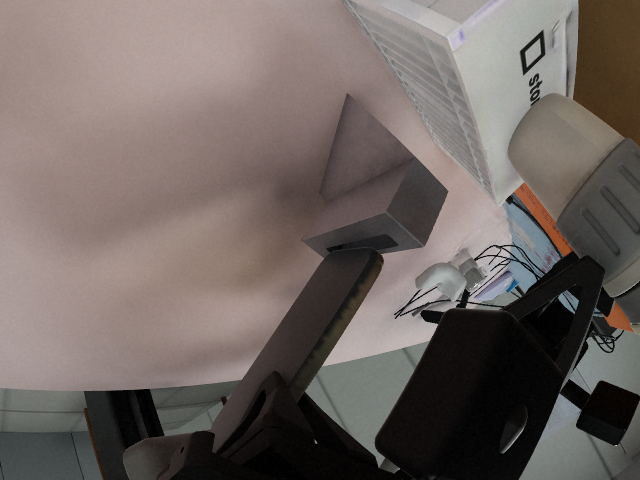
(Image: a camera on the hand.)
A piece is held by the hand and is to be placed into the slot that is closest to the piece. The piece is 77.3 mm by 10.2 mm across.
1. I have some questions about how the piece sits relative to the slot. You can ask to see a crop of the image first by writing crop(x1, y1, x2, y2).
crop(210, 170, 450, 410)
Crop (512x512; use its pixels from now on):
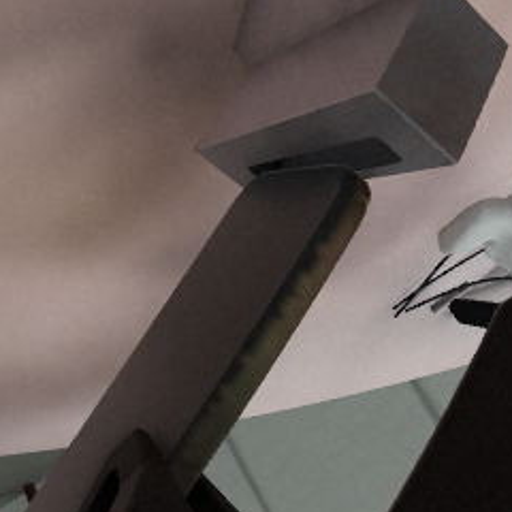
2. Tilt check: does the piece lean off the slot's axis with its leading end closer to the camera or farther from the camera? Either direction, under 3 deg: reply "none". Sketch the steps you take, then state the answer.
If it were straight, the piece would be seen about 68° from end-on
It's seen about 73° from end-on
Its tail end leans 73 - 68 = 5° farther from the camera, so its leading end points closer to the camera
=> closer
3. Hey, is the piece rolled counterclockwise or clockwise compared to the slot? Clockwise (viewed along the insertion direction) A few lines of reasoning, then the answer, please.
Across its leading end, its midline runs from (299, 165) to (322, 183)
Matched to the slot, that would run from (299, 165) to (321, 183)
So it's rolled about 2° counterclockwise
=> counterclockwise
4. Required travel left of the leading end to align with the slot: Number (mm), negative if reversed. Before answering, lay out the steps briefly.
Leading end at (310, 174), slot at (314, 165)
Gap along the axis ≈ 3.1 mm
Pushed straight in, it lands at (315, 166)
Its miss has a component of 1.5 px right
Scale that way ≈ 3.2 px/mm
Offset = 1.5 / 3.2 = 0.5 mm
=> 0.5
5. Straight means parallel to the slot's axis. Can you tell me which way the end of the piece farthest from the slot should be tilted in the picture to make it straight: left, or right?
Right
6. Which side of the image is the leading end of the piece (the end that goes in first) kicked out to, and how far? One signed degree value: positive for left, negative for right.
-2°
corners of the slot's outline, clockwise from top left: (245, 167), (376, 135), (406, 161), (269, 186)
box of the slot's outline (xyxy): [245, 135, 406, 186]
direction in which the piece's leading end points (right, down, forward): [0.54, -0.80, 0.27]
